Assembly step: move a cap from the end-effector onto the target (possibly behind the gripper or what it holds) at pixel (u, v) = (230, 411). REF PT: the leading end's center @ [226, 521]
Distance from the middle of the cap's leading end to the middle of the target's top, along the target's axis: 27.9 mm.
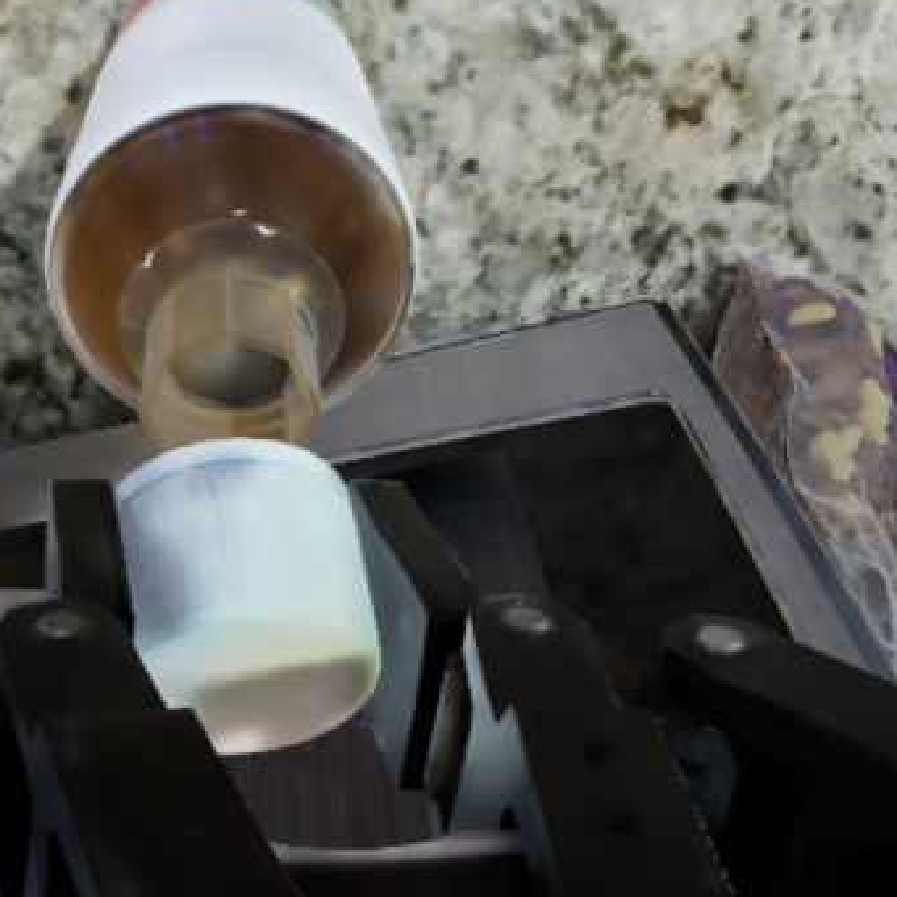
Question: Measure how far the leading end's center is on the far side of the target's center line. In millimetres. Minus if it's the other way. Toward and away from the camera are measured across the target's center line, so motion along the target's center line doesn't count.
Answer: 0

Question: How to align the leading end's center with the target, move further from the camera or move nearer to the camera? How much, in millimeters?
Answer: 0 mm

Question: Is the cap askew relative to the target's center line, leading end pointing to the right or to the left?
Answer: Left

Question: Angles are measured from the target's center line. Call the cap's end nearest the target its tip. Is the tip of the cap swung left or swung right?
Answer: It's swung left.

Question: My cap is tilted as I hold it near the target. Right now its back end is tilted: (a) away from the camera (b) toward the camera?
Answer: a

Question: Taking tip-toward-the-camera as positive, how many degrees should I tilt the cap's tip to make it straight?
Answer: -19 degrees

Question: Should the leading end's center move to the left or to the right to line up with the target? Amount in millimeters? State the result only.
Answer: 0 mm
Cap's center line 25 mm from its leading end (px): [245, 700]
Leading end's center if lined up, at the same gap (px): [229, 523]
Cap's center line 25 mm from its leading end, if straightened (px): [224, 650]
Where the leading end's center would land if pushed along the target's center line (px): [227, 410]
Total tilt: 20°
